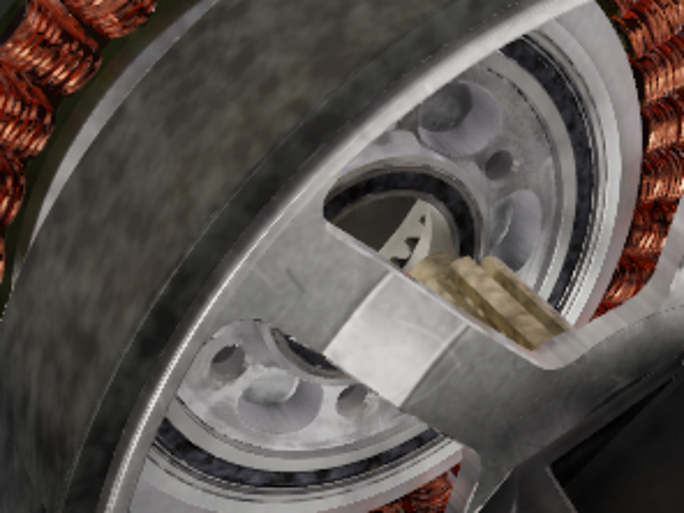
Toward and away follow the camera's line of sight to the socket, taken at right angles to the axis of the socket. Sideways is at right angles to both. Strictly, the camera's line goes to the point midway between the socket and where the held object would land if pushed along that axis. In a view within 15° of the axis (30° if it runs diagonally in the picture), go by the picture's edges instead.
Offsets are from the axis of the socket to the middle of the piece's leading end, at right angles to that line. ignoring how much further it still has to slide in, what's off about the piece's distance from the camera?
it's too far
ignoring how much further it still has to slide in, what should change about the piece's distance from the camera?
make it closer
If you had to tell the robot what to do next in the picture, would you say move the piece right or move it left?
I'd say move it left.
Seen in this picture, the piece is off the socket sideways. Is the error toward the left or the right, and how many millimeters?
Toward the right, 2.9 mm
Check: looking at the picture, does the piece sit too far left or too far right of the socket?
Too far right
